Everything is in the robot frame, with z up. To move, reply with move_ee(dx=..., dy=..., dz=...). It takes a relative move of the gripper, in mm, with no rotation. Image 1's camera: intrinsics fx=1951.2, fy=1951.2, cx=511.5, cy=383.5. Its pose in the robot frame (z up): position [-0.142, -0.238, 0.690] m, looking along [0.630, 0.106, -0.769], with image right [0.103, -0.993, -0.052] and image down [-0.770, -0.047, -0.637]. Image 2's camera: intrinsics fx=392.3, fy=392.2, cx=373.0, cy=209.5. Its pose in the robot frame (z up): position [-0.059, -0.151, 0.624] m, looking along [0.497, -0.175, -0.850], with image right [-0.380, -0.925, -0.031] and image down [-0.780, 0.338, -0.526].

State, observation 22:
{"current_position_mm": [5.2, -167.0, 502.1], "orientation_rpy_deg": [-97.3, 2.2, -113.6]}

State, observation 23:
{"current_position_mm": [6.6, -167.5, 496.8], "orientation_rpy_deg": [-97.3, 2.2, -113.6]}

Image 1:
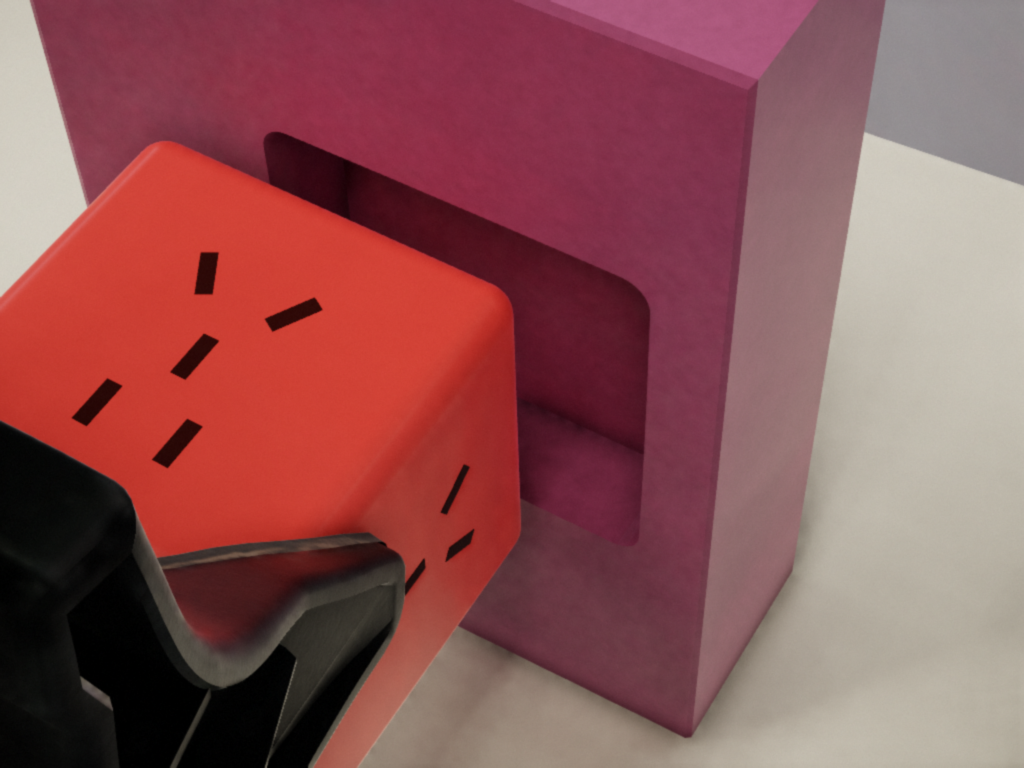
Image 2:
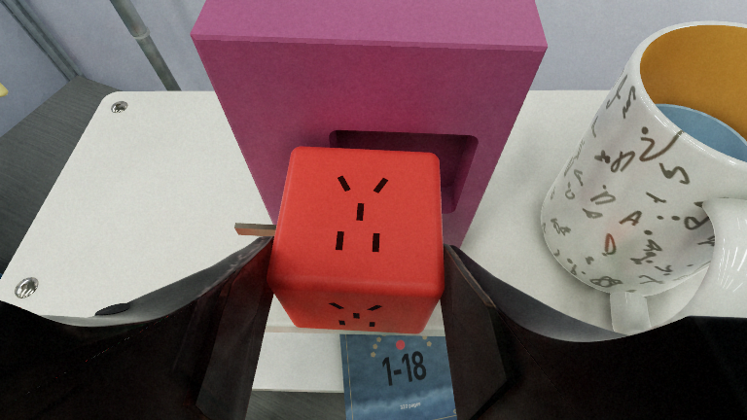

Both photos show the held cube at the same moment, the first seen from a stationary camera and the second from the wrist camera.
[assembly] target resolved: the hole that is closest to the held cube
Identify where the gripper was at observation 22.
[5.2, -167.0, 502.1]

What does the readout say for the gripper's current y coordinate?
-167.5

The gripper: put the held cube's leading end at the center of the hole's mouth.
move_ee(dx=-2.8, dy=-16.1, dz=1.4)

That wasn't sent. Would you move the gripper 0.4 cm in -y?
move_ee(dx=0.0, dy=-4.0, dz=0.0)
